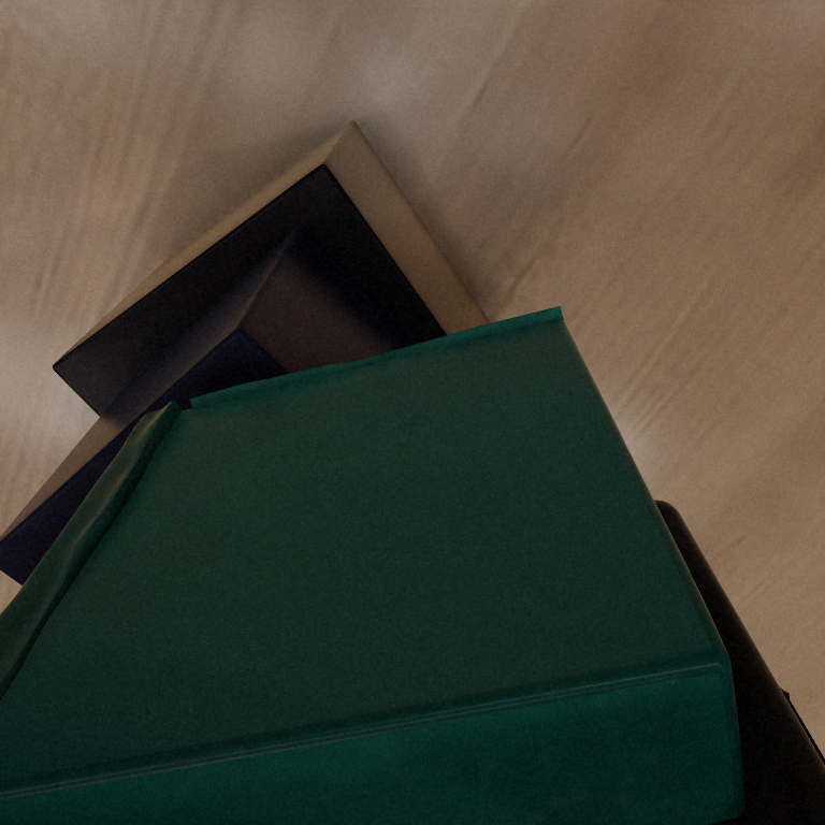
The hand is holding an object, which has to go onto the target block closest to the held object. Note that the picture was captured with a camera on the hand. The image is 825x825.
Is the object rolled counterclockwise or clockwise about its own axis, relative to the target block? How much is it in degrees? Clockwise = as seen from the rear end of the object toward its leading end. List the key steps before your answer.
Across its leading end, its midline runs from (220, 568) to (594, 487)
Matched to the target block, that would run from (266, 623) to (560, 417)
So it's rolled about 25° clockwise
So: 25 deg clockwise
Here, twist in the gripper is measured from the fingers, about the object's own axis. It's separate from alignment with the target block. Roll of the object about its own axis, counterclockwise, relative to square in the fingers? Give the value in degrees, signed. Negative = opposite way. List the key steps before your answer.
Across its leading end, its midline runs from (220, 568) to (594, 487)
Square in the fingers, that would run from (227, 581) to (590, 471)
So it's rolled about 5° clockwise
So: -5
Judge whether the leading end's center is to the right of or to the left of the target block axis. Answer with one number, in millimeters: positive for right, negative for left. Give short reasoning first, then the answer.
Leading end at (400, 529), target block at (248, 575)
Gap along the axis ≈ 5.9 mm
Pushed straight on, it lands at (401, 500)
Its miss has a component of 136.6 px right
Scale that way ≈ 7.86 px/mm
Offset = 136.6 / 7.86 = 17.4 mm
So: +17.4
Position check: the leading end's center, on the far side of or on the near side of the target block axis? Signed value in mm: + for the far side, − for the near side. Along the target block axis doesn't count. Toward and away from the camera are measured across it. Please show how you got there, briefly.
Leading end at (400, 529), target block at (248, 575)
Gap along the axis ≈ 5.9 mm
Pushed straight on, it lands at (401, 500)
Its miss has a component of 99.1 px to the near side
Scale that way ≈ 6.23 px/mm
Offset = 99.1 / 6.23 = 15.9 mm
So: -15.9
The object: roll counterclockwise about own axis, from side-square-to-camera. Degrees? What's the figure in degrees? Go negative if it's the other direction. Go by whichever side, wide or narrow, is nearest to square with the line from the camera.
+18
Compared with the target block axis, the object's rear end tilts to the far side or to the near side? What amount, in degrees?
0 deg
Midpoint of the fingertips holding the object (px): (410, 629)
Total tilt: 0 deg
